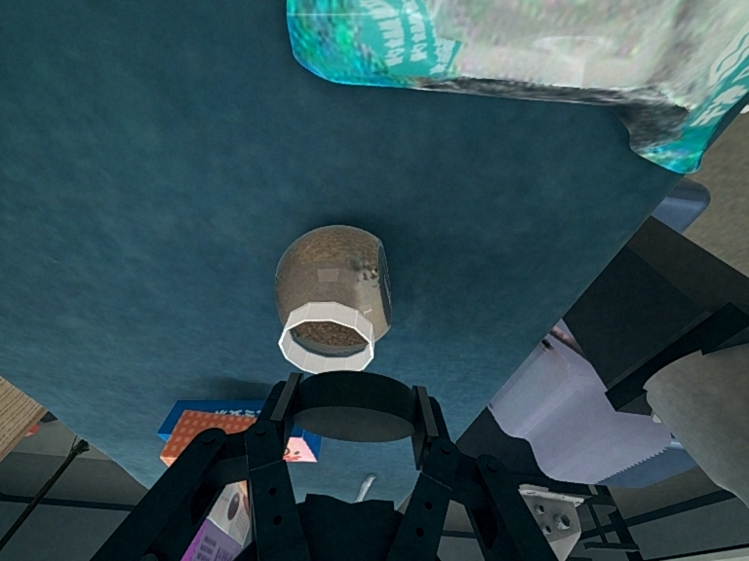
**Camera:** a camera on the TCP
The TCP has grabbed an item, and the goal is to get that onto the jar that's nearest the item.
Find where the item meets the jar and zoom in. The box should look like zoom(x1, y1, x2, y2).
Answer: zoom(160, 180, 470, 490)
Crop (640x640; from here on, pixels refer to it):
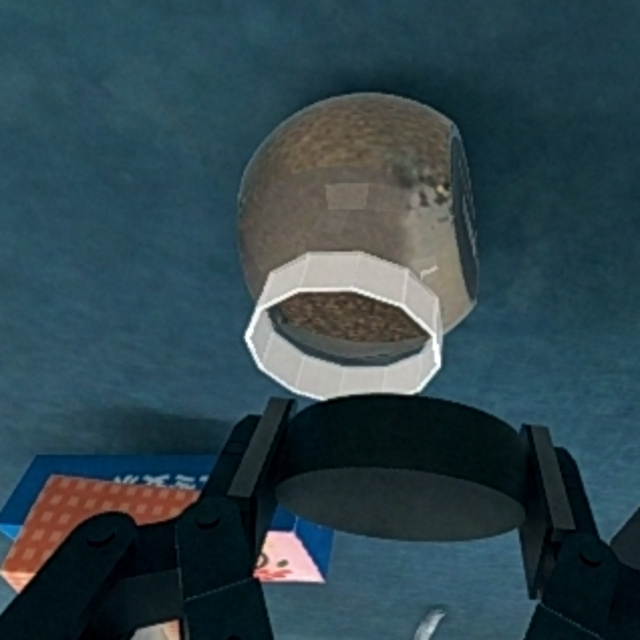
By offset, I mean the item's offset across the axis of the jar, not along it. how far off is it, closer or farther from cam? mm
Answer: farther, 5.7 mm
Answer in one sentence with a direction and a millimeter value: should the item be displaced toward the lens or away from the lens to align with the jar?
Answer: It should be displaced 5.7 mm toward the lens.
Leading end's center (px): (406, 443)
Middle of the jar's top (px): (344, 352)
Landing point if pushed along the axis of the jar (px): (413, 372)
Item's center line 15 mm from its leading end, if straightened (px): (401, 499)
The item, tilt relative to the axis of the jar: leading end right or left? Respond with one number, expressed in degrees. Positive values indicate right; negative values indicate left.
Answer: 0
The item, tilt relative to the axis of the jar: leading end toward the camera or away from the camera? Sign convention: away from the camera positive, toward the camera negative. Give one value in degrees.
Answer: -8
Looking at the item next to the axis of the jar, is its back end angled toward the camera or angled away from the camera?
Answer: Away
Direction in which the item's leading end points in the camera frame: [0.06, -0.74, 0.67]
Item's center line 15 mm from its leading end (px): (400, 502)
